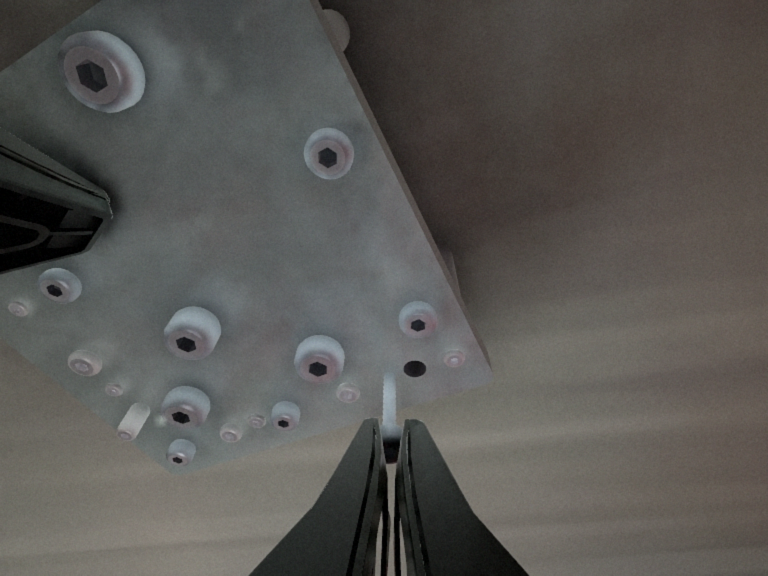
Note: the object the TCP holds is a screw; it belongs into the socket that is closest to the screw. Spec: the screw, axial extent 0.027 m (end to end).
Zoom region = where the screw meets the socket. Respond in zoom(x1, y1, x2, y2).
zoom(300, 330, 460, 490)
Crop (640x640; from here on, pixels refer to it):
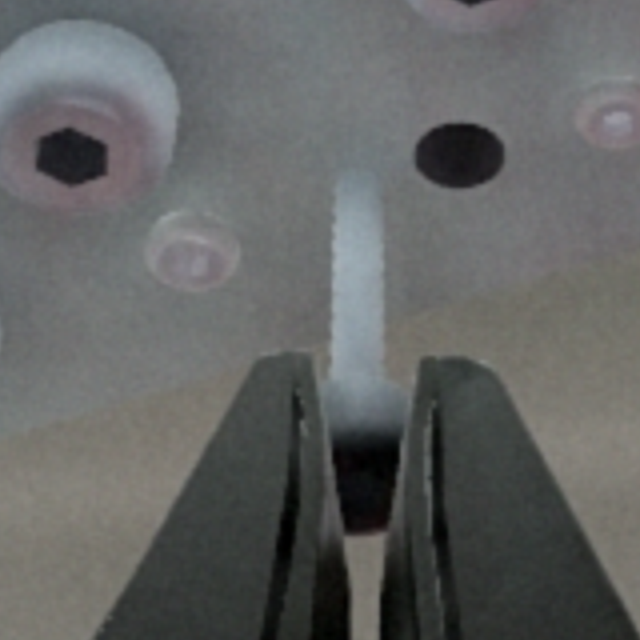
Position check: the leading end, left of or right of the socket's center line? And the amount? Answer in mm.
Left, 6.9 mm
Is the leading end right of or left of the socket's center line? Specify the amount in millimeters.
Left, 6.9 mm
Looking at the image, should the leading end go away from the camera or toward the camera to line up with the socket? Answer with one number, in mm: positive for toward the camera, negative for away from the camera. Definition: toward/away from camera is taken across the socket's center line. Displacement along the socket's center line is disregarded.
2.2
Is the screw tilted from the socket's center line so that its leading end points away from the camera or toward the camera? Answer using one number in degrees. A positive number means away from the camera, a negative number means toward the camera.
9
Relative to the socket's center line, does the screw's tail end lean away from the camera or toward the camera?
Toward
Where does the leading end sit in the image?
(358, 183)
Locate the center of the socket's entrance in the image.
(459, 155)
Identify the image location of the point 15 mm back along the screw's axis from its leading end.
(357, 334)
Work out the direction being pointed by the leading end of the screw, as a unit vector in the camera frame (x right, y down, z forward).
[0.01, -0.43, 0.90]
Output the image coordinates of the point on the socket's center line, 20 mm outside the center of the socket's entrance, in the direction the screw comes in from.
(469, 401)
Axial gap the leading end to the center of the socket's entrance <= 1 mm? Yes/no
Yes
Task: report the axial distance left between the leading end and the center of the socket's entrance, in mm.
0.4 mm
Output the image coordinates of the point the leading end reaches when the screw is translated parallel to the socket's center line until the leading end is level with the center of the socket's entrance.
(358, 179)
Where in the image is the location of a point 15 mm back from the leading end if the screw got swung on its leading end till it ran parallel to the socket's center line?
(354, 361)
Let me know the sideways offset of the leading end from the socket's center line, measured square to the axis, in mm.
7.2 mm
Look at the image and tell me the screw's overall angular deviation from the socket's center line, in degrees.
9 degrees
